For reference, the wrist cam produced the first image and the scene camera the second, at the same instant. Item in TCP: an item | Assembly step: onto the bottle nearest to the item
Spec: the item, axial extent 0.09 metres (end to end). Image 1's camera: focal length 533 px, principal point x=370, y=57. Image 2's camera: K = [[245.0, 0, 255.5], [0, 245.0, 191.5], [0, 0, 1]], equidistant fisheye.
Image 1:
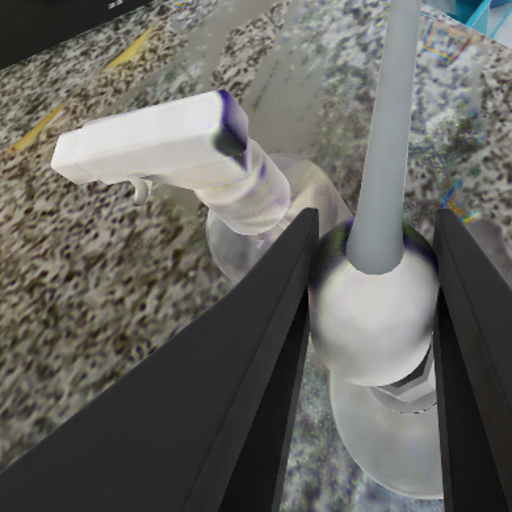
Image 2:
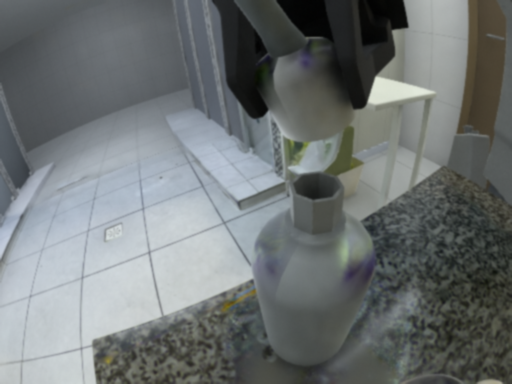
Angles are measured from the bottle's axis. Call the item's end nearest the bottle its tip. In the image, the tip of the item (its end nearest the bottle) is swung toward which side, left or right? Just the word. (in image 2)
right
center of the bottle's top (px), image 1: x=396, y=347
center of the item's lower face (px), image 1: x=370, y=322
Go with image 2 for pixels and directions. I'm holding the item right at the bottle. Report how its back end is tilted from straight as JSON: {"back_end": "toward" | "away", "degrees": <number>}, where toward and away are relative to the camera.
{"back_end": "toward", "degrees": 17.5}
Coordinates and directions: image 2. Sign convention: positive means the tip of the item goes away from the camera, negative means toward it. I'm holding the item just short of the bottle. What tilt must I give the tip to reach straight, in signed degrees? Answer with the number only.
-17.5
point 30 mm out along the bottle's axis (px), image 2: x=315, y=101
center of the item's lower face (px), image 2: x=317, y=114
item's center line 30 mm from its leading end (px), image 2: x=277, y=23
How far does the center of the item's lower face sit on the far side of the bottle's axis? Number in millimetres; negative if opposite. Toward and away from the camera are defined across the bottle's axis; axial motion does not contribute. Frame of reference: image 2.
0
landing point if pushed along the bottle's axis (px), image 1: x=395, y=348
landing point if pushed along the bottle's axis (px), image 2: x=317, y=184
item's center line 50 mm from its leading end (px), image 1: x=381, y=138
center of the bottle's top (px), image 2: x=316, y=185
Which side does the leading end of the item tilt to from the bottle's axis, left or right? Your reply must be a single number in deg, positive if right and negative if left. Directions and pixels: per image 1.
-14.3
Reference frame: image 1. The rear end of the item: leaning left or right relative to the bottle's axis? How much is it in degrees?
right, 14.3°
